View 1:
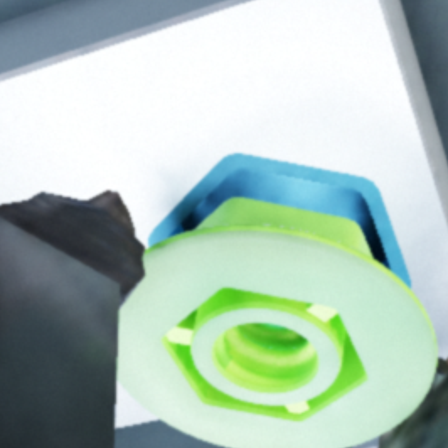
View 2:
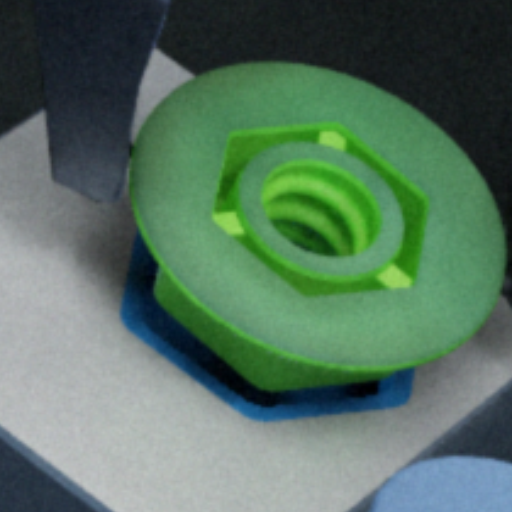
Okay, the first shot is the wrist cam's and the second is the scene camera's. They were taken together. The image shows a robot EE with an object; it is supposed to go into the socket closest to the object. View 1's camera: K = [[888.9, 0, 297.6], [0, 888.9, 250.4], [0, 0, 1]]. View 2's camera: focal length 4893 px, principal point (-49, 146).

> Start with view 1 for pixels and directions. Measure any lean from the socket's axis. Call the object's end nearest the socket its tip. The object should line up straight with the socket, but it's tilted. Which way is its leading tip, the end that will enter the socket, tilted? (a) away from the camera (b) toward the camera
b
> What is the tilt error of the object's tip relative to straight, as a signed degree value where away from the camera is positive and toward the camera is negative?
-6.8°
